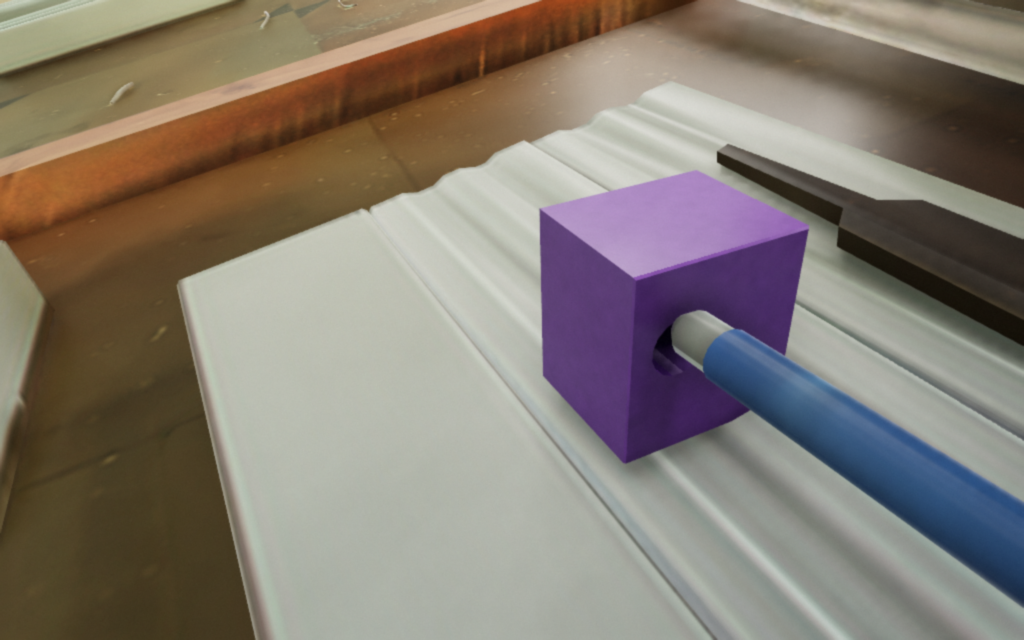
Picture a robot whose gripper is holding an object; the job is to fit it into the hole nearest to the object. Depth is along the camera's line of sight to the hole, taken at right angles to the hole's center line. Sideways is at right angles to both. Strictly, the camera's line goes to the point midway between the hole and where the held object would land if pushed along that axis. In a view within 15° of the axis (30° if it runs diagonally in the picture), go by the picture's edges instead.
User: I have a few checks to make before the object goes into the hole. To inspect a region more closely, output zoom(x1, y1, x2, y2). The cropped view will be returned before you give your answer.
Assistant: zoom(570, 200, 840, 470)
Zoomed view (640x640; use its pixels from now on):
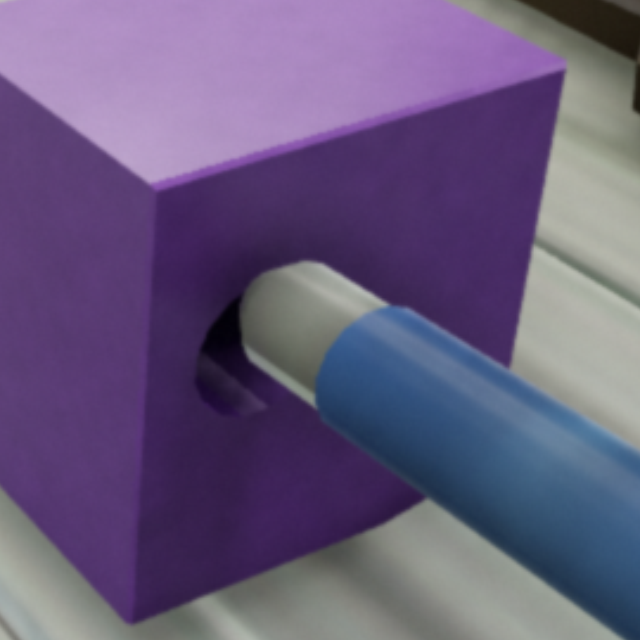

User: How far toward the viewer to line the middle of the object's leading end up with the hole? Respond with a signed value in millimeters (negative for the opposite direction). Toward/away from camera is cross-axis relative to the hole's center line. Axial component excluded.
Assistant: -5.6

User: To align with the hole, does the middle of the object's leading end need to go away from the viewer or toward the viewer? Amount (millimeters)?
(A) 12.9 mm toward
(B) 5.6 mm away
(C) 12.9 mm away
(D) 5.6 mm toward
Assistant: B

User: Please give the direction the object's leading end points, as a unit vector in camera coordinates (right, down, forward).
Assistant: [-0.44, -0.40, 0.81]

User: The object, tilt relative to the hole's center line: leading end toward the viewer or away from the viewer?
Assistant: away

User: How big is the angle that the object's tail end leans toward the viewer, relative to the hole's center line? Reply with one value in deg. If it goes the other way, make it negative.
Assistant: 3

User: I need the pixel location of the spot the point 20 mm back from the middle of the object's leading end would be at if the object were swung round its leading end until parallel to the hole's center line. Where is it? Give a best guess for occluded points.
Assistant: [451, 440]

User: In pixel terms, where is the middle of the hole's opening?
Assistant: [262, 347]

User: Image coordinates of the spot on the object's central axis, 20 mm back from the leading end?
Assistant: [451, 423]

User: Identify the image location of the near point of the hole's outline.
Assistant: [219, 314]

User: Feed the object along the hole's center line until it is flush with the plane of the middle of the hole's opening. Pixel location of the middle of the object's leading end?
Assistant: [249, 287]

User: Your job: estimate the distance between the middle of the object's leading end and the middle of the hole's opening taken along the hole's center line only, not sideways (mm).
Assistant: 2.1

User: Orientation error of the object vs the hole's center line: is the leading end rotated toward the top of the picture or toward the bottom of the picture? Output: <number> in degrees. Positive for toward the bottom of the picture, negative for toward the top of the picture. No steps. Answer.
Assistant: 3

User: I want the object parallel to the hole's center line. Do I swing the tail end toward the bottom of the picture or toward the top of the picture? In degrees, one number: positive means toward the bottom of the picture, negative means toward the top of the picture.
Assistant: 3
